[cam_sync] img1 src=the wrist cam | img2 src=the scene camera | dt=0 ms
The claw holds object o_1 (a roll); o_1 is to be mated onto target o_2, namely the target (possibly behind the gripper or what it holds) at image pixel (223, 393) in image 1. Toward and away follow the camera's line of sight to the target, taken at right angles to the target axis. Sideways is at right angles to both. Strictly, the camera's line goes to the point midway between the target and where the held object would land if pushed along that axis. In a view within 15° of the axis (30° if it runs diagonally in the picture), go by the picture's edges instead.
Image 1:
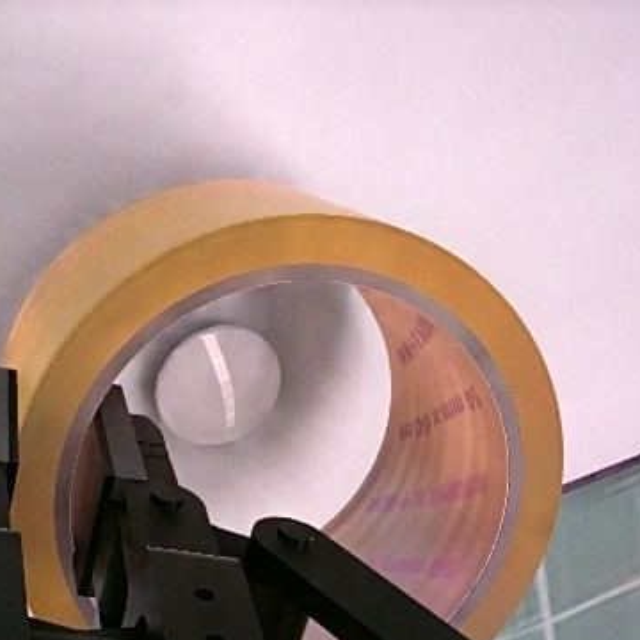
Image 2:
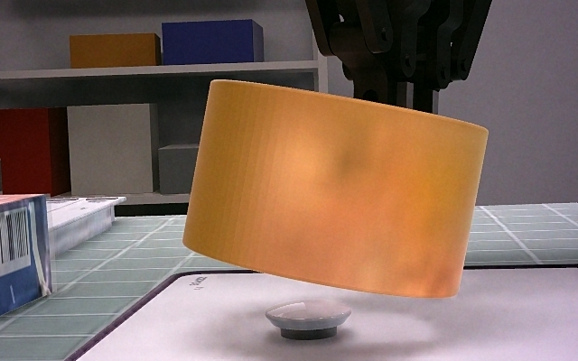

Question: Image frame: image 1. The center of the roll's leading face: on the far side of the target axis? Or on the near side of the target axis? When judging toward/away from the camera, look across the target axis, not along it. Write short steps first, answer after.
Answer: Image 1: leading end at (220, 406), target at (223, 393)
Image 2: leading end at (319, 267), target at (307, 302)
Let g be the gap along the axis, d the offset away from image 1's camera, and s the offset to the right in image 1
s ≈ -2.3 mm
In image 1 it looks 1.9 mm out along the axis: 0.55 g + 0.84 d + 0.01 s = 1.9
In image 2 it looks 11.7 mm out along the axis: 0.98 g - 0.04 d - 0.19 s = 11.7
Solving: g = 11.3 mm, d = -5.1 mm
Answer: Near side
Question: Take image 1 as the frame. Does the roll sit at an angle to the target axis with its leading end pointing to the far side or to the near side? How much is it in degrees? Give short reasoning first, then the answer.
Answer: Leading end at (220, 406)
50 mm back along its center line: (283, 490)
If it were straight, that would be at (314, 533)
The difference has a component of 48.7 px to the near side
At about 4.49 px/mm, that's 48.7 / 4.49 = 10.8 mm
Its tail end leans asin(10.8 / 50) = 12° that way, so its leading end points to the far side
Answer: Far side, 12 degrees
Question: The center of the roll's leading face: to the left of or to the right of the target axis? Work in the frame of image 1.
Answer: Left
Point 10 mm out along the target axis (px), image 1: (239, 413)
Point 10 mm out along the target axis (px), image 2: (306, 273)
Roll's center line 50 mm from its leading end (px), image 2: (345, 123)
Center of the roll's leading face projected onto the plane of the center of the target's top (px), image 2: (320, 299)
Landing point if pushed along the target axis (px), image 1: (204, 383)
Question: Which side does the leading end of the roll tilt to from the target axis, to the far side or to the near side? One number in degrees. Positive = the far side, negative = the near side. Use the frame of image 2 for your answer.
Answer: -3
